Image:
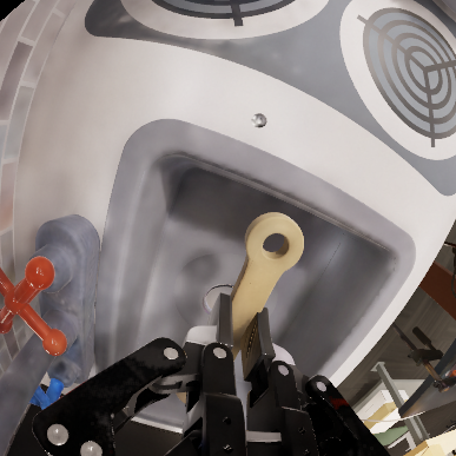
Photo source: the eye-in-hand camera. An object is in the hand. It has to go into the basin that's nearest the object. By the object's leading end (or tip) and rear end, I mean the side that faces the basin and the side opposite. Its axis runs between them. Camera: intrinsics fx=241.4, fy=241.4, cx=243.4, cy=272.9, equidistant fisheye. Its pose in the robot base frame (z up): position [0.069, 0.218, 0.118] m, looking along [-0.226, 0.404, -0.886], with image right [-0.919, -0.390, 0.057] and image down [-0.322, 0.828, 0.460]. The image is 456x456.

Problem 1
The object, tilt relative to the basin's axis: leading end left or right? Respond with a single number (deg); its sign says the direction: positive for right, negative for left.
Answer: 0
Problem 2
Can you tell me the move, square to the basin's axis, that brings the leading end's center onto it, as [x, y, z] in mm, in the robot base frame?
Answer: [-7.3, 23.7, 0.0]
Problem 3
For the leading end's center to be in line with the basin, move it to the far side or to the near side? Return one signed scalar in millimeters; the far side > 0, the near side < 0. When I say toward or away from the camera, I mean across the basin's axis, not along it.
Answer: 24.8
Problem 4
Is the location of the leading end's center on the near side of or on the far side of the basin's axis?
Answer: near side
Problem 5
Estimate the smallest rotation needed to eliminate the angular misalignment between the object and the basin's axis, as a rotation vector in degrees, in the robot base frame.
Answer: [0, -1, 0]
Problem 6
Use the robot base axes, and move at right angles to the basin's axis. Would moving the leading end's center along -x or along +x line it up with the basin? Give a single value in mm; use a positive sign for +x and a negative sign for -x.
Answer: -7.3
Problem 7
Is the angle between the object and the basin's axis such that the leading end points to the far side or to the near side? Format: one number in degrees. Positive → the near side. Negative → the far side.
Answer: 0
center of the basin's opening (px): [224, 357]
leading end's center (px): [226, 335]
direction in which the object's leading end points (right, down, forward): [-0.05, -0.45, 0.89]
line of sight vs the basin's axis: 47°
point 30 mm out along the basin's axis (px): [224, 393]
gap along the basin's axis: 3.8 mm
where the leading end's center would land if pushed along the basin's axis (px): [226, 331]
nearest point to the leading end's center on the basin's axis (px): [224, 361]
